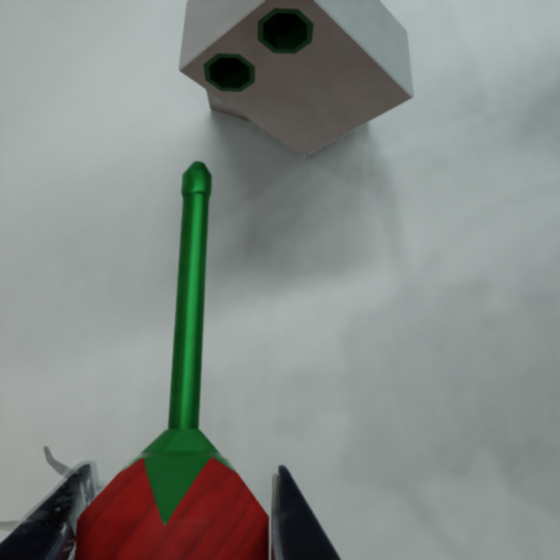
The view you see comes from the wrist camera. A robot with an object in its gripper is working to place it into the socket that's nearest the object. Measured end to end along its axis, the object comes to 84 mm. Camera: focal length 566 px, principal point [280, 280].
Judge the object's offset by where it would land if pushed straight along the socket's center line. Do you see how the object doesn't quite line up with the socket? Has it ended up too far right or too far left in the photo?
It's ended up too far left.
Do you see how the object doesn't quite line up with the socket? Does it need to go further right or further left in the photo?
It needs to go further right.
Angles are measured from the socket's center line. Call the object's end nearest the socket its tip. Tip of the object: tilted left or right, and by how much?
Left by 1.7°
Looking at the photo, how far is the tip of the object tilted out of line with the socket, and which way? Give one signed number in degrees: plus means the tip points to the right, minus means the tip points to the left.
-1.7°
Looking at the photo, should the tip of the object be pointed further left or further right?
It should be pointed further right.
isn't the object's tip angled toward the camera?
yes
